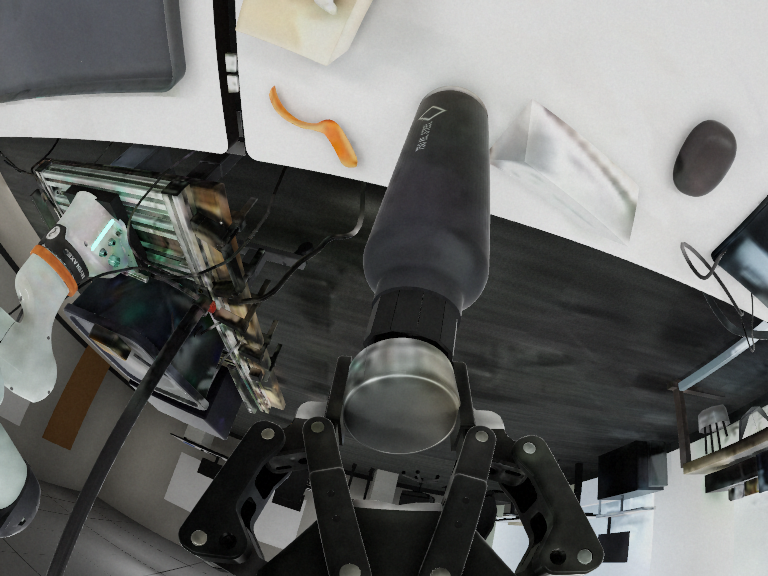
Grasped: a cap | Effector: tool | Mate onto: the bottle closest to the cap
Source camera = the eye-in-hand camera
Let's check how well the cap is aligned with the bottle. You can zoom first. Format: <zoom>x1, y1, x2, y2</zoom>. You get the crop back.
<zoom>340, 280, 500, 440</zoom>
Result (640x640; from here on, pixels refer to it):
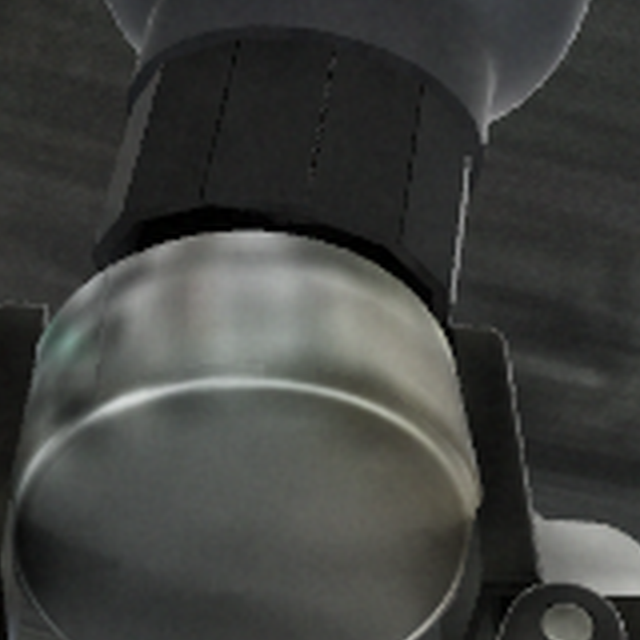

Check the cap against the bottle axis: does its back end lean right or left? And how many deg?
right, 9°

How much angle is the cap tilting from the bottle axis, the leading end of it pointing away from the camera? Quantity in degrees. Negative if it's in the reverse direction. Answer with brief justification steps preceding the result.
If it were straight, the cap would be seen about 67° from end-on
It's seen about 39° from end-on
Its back end leans 67 - 39 = 28° closer to the camera, so its leading end points farther from the camera
Answer: 28
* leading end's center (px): (242, 410)
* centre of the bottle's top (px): (270, 298)
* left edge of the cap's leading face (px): (26, 382)
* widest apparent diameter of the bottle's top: 365 px
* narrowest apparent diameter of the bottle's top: 171 px
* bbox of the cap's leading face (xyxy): [26, 229, 456, 560]
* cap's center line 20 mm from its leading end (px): (245, 530)
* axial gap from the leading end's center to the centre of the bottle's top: 14.0 mm
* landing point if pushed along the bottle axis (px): (265, 306)
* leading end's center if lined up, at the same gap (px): (247, 404)
